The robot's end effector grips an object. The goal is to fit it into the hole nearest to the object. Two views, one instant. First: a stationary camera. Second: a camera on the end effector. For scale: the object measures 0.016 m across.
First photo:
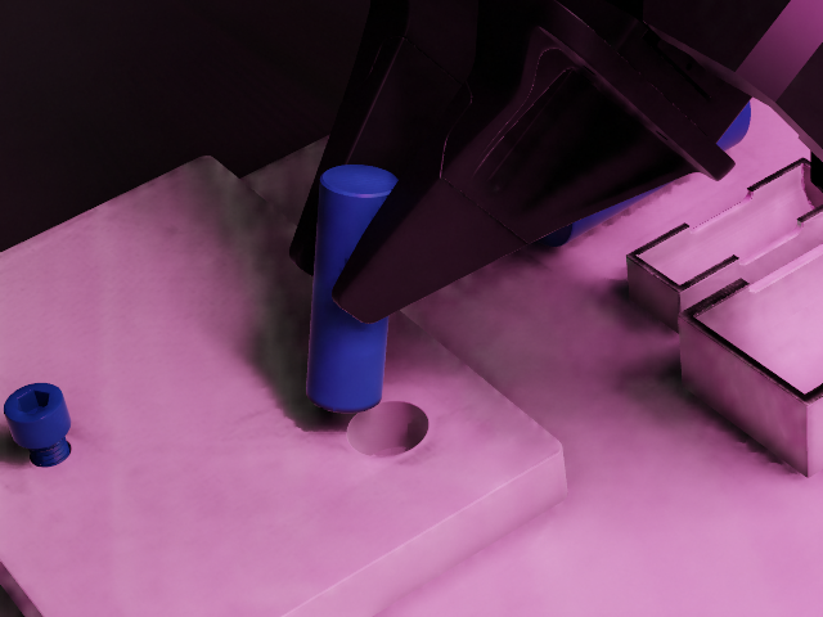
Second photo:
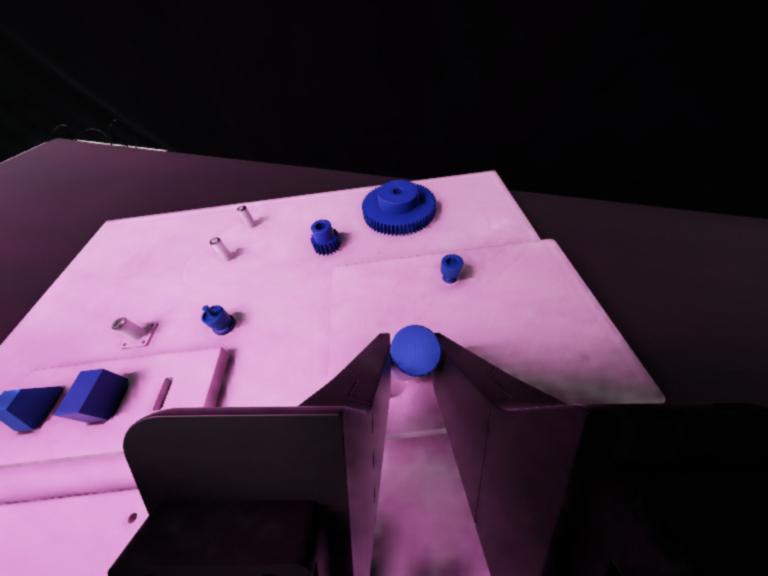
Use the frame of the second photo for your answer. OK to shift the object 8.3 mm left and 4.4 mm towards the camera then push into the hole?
No. Swing the object's tail end 3 degrees left and 17 degrees away from the camera, pivoting on its leading end. Then make that move, and guide it straight in.
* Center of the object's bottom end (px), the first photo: (343, 395)
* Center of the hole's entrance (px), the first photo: (387, 427)
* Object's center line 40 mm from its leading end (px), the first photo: (356, 222)
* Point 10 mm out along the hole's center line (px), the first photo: (380, 392)
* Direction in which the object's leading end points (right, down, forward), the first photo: [-0.08, 0.89, 0.44]
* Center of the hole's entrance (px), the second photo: (389, 379)
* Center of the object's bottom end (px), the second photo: (404, 363)
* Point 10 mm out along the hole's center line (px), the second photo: (388, 372)
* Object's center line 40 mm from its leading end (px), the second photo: (413, 353)
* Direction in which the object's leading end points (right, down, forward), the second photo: [0.00, 0.35, 0.94]
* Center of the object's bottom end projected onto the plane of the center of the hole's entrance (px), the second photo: (405, 368)
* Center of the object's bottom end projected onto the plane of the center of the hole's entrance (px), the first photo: (348, 418)
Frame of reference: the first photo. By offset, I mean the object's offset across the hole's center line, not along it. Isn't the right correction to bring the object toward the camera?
Yes
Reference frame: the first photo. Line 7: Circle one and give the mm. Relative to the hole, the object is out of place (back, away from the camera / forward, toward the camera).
Back, away from the camera, 5.4 mm
